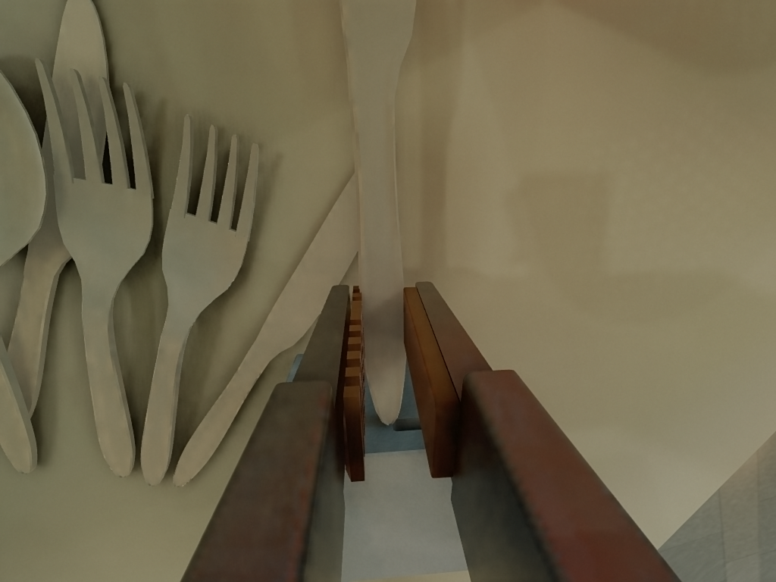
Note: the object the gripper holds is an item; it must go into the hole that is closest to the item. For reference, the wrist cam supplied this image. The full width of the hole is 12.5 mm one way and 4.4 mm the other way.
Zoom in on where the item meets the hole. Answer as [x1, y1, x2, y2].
[280, 330, 460, 510]
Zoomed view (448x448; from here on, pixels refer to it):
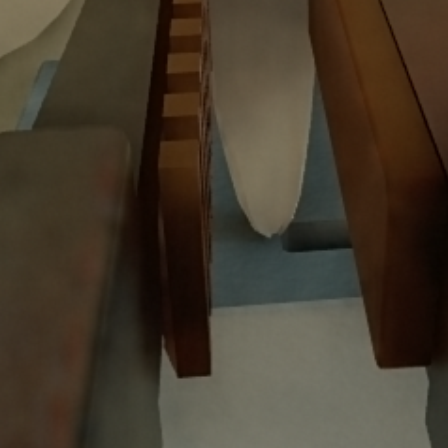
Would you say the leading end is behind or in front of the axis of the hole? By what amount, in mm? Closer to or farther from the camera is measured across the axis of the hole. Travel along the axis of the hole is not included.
0.3 mm behind
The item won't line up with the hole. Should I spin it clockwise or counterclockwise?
Spin it 19.3° clockwise.
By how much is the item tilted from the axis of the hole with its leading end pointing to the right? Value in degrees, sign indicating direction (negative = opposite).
0.6
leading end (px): (270, 228)
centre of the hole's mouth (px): (338, 233)
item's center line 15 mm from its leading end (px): (264, 111)
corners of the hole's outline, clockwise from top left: (279, 223), (390, 215), (399, 244), (282, 253)
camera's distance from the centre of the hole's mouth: 9.2 cm
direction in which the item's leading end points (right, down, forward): [0.04, 0.94, 0.34]
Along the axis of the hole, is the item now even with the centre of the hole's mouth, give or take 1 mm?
yes
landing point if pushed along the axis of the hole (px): (271, 232)
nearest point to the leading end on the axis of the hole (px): (338, 229)
